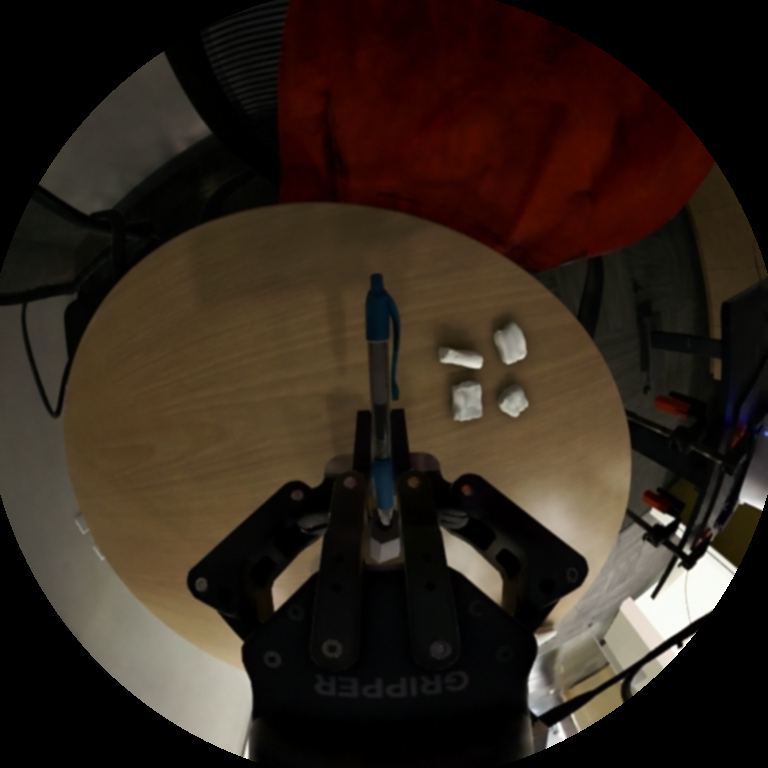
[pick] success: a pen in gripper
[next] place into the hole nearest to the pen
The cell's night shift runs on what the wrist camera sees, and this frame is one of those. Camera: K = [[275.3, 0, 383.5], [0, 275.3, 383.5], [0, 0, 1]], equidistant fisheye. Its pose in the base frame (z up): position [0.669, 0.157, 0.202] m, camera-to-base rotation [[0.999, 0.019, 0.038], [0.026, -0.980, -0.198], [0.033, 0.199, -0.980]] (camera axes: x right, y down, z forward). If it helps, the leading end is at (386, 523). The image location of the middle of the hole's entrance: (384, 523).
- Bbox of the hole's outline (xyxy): [376, 516, 393, 531]
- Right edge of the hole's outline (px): (393, 524)
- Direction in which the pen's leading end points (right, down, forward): [0.03, 0.94, 0.35]
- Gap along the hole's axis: 10.8 mm
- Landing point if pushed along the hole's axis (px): (385, 530)
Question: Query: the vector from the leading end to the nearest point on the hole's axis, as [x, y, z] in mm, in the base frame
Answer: [-0.3, 2.0, -4.5]
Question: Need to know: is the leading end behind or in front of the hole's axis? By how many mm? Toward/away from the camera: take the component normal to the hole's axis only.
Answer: 4.9 mm in front
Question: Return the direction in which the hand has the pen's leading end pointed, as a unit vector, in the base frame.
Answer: [0.06, -0.99, -0.16]
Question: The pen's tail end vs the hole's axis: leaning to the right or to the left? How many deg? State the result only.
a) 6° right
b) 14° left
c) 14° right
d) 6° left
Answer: d
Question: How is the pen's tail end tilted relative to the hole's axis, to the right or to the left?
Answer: Left
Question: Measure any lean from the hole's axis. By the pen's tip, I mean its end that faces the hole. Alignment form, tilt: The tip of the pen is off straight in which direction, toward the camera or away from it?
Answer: The tip is off straight by 14° toward the camera.
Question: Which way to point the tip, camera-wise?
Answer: Away from the camera.
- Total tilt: 15°
